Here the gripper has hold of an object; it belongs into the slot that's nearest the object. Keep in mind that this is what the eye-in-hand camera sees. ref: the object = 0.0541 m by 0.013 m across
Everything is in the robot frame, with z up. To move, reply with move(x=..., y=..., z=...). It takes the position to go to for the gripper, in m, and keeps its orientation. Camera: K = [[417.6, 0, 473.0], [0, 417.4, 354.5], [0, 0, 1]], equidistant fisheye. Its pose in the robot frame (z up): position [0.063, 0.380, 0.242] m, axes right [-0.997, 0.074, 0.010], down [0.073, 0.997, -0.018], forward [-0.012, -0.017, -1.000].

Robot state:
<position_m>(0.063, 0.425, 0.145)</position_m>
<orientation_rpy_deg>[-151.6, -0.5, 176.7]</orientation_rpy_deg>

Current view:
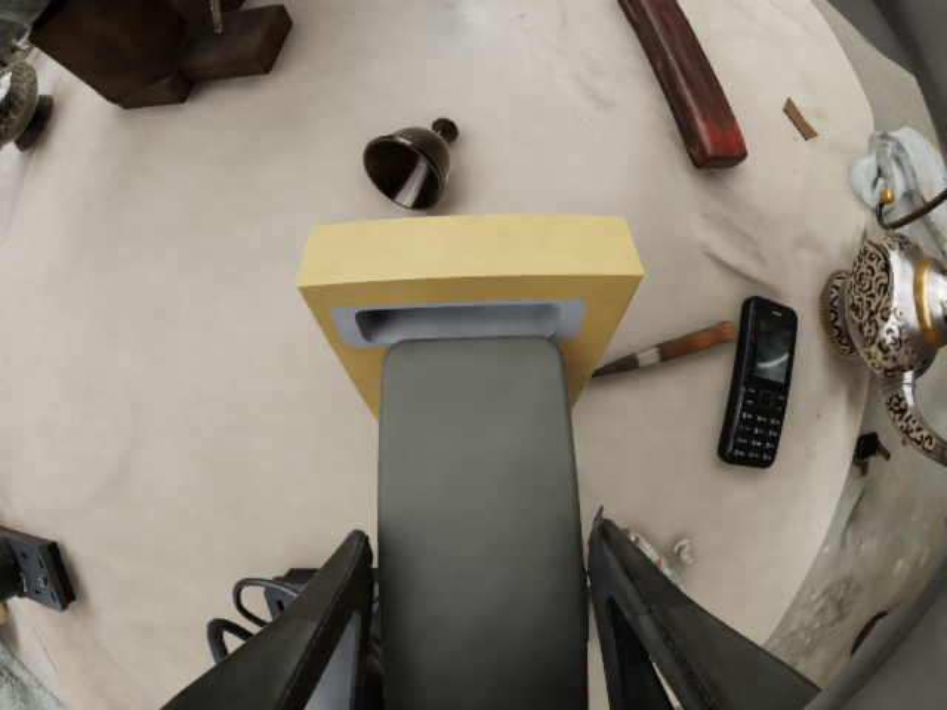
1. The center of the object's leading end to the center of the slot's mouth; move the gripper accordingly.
move(x=0.067, y=0.420, z=0.151)
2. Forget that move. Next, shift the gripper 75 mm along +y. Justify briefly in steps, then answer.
Now at (0.063, 0.425, 0.145)
Move by (0.000, 0.075, 0.000)
x: 0.063 + 0.000 = 0.063
y: 0.425 + 0.075 = 0.500
z: 0.145 + 0.000 = 0.145
Final answer: move(x=0.063, y=0.500, z=0.145)
